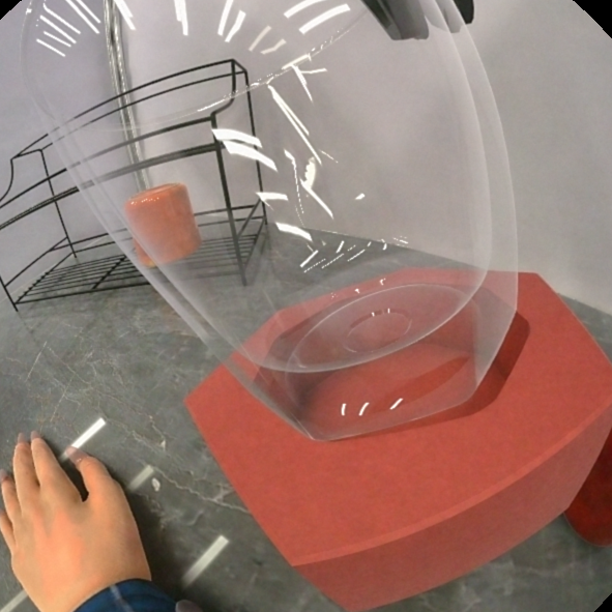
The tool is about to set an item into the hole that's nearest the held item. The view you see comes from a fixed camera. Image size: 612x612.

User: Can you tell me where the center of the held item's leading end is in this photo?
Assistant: (378, 335)

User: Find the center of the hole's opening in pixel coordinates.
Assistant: (386, 333)

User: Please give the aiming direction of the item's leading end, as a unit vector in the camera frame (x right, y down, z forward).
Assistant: [0.43, 0.83, 0.35]

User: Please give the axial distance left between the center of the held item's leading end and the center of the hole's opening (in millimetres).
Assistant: 5

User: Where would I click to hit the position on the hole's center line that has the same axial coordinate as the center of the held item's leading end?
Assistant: (382, 316)

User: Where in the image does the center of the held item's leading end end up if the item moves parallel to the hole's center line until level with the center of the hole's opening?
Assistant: (382, 353)

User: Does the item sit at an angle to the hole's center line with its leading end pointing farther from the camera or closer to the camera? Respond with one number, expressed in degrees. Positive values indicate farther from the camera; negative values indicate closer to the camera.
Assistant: 3.4

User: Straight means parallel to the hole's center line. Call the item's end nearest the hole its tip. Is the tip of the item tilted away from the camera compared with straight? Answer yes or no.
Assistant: yes

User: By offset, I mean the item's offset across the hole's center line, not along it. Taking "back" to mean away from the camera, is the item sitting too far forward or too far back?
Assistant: too far forward
